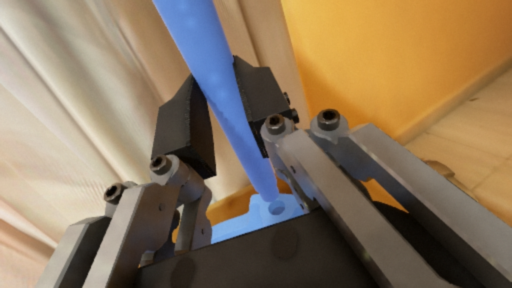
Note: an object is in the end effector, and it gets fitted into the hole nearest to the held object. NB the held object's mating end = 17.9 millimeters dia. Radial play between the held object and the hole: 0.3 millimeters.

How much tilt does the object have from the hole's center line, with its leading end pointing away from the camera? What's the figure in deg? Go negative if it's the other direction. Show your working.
If it were straight, the object would be seen about 42° from end-on
It's seen about 29° from end-on
Its top leans 42 - 29 = 13° toward the camera, so its leading end points away from the camera
=> 13
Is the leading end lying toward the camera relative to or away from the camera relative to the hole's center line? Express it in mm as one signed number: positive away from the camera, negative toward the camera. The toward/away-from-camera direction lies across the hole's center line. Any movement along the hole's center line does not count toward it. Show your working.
Leading end at (269, 193), hole at (276, 207)
Gap along the axis ≈ 30.9 mm
Pushed straight in, it lands at (278, 212)
Its miss has a component of 5.1 px toward the camera
Scale that way ≈ 0.79 px/mm
Offset = 5.1 / 0.79 = 6.5 mm
=> -6.5
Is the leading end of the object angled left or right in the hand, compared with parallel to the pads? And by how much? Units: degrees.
Left, 1 deg
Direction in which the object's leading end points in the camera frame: [0.26, 0.64, 0.72]
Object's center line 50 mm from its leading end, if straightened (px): (252, 155)
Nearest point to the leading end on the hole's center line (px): (268, 189)
